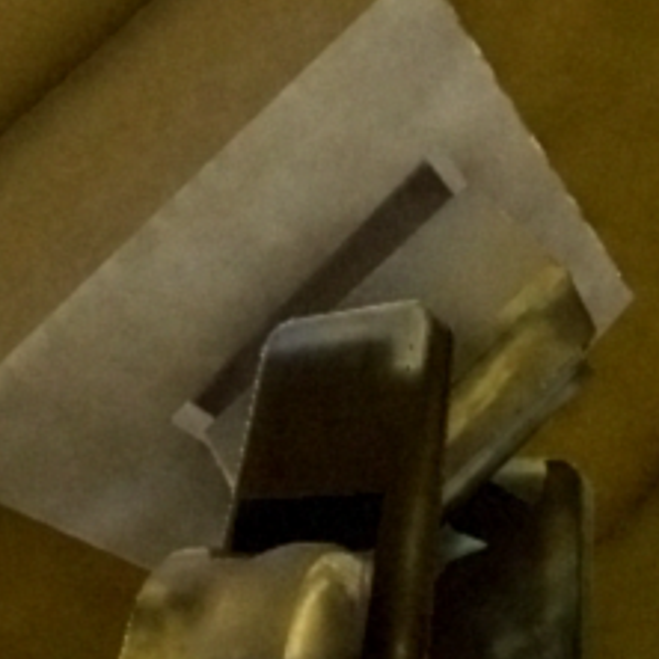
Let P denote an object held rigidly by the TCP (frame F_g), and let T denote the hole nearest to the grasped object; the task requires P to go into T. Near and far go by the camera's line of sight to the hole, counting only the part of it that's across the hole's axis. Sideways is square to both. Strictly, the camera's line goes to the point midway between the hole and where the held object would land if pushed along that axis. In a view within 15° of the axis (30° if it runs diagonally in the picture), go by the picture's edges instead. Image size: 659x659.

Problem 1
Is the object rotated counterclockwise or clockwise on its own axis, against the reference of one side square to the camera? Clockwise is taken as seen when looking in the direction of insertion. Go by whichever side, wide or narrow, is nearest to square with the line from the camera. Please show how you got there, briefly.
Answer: Across its leading end, its midline runs from (291, 490) to (528, 261)
Square to the camera, that would run from (285, 486) to (532, 267)
So it's rolled about 4° counterclockwise
=> Counterclockwise
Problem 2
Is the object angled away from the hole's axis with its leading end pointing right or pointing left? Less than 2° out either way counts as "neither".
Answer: Right
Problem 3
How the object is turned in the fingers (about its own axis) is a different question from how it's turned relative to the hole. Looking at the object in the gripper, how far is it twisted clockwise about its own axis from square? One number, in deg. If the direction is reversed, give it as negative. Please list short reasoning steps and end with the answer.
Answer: Across its leading end, its midline runs from (291, 490) to (528, 261)
Square in the fingers, that would run from (291, 490) to (528, 262)
So it's rolled about 0°
=> 0
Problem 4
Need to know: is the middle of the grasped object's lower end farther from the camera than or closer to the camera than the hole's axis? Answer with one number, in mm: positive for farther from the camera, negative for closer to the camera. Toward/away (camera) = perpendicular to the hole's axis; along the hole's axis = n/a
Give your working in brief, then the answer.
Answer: Leading end at (413, 373), hole at (393, 355)
Gap along the axis ≈ 2.3 mm
Pushed straight in, it lands at (403, 363)
Its miss has a component of 12.6 px farther from the camera
Scale that way ≈ 4.67 px/mm
Offset = 12.6 / 4.67 = 2.7 mm
=> 2.7
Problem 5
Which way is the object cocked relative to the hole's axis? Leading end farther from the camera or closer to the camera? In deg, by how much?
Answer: Closer, 1°
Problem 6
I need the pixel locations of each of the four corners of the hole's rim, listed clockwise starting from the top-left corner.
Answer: (438, 143), (560, 307), (354, 537), (168, 420)
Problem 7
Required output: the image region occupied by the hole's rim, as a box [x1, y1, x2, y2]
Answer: [168, 143, 560, 537]
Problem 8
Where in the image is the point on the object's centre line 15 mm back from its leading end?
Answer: (476, 449)
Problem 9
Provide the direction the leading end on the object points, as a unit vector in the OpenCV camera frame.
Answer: [-0.57, -0.45, 0.69]
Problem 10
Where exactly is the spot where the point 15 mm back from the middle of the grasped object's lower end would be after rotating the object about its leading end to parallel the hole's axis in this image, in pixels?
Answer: (481, 442)
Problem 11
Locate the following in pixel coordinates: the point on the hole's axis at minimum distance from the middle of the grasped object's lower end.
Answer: (403, 365)
